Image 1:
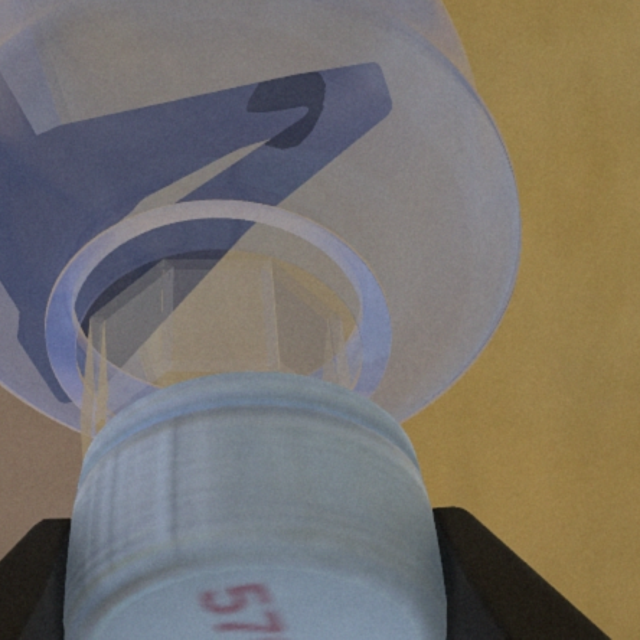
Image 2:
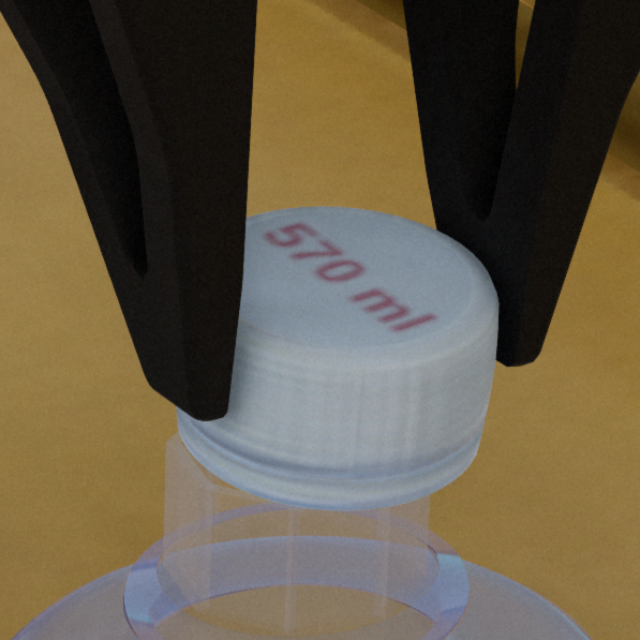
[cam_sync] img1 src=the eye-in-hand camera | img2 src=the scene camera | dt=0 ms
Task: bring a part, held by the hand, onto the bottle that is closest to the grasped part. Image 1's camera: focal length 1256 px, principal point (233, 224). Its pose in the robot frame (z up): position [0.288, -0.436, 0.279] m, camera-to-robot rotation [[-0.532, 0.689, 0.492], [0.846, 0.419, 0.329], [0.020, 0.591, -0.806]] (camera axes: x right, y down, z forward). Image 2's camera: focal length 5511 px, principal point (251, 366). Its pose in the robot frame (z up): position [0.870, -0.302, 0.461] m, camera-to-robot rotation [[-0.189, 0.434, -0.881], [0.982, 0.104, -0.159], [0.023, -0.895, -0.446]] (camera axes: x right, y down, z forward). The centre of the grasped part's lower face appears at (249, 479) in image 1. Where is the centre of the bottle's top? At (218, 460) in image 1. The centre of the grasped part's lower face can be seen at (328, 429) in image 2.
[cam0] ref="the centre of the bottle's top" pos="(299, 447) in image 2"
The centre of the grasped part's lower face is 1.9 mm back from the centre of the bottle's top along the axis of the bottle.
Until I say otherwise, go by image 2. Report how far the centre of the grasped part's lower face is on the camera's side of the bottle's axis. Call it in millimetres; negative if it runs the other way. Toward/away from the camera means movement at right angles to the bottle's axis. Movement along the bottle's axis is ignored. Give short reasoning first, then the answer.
Image 2: leading end at (328, 429), bottle at (299, 447)
Image 1: leading end at (249, 479), bottle at (218, 460)
Let g be the gap along the axis, d the offset away from image 2's camera, and s the offset to the right in image 2
s ≈ 3.0 mm
In image 2 it looks 1.9 mm out along the axis: 0.89 g + 0.46 d = 1.9
In image 1 it looks 1.9 mm out along the axis: 0.73 g - 0.63 d + 0.27 s = 1.9
Solving: g = 1.9 mm, d = 0.5 mm
Answer: -0.5
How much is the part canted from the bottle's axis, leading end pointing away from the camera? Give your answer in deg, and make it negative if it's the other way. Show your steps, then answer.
Leading end at (328, 429)
10 mm back along its center line: (334, 348)
If it were straight, that would be at (331, 344)
The difference has a component of 3.8 px towards the camera
At about 4.26 px/mm, that's 3.8 / 4.26 = 0.9 mm
Its back end leans asin(0.9 / 10) = 5° that way, so its leading end points away from the camera
Answer: +5
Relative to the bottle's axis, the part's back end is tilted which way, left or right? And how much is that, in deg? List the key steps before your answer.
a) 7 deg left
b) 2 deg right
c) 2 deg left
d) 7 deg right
Leading end at (328, 429)
10 mm back along its center line: (334, 348)
If it were straight, that would be at (331, 344)
The difference has a component of 4.0 px right
At about 9.62 px/mm, that's 4.0 / 9.62 = 0.4 mm
Its back end leans asin(0.4 / 10) = 2° that way, so its leading end points left
Answer: b
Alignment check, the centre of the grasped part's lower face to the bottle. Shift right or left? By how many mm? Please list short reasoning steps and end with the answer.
Leading end at (328, 429), bottle at (299, 447)
Gap along the axis ≈ 1.9 mm
Pushed straight on, it lands at (327, 446)
Its miss has a component of 28.3 px right
Scale that way ≈ 9.53 px/mm
Offset = 28.3 / 9.53 = 3.0 mm
Answer: left, 3.0 mm
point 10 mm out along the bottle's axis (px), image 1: (219, 543)
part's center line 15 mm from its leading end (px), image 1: (255, 621)
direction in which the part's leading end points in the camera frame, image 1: [-0.02, -0.67, 0.74]
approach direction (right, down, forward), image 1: [-0.02, -0.59, 0.81]
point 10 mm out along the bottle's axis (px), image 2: (301, 362)
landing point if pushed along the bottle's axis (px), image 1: (248, 464)
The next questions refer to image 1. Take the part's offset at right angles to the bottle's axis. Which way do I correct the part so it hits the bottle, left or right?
left
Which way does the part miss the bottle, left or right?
right
